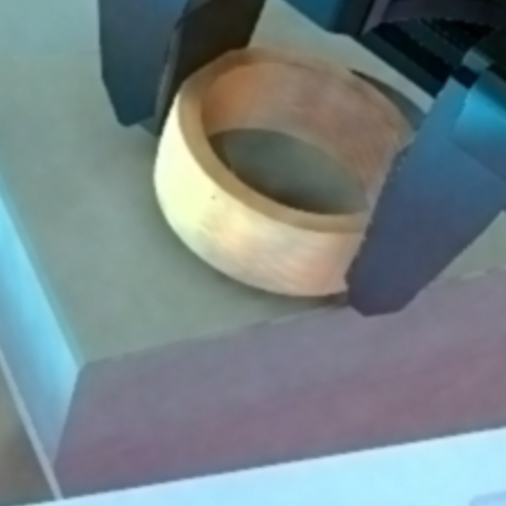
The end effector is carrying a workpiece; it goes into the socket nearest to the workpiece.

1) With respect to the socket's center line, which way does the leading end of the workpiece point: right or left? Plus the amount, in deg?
Left, 1°
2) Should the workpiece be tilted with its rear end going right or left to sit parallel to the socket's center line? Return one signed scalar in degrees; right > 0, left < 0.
-1
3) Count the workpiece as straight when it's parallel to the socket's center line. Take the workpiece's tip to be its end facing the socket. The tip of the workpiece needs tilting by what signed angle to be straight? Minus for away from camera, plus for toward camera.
-4°
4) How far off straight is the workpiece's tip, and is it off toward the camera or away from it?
4°, toward the camera
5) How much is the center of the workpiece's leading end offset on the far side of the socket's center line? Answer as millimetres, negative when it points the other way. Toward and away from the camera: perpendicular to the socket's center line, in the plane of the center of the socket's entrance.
-17.9
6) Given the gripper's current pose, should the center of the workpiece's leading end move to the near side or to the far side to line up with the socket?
Far side
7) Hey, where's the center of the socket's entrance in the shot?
[343, 152]
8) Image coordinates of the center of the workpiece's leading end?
[277, 200]
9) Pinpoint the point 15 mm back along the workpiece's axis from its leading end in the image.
[305, 135]
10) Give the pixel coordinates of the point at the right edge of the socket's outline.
[454, 199]
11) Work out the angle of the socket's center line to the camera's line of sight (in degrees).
46°
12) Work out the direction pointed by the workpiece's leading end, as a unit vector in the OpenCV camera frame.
[-0.39, 0.61, 0.69]
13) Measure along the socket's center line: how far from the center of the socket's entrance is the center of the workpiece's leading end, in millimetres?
1.6 mm
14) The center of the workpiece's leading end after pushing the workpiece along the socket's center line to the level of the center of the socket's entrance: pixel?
[275, 207]
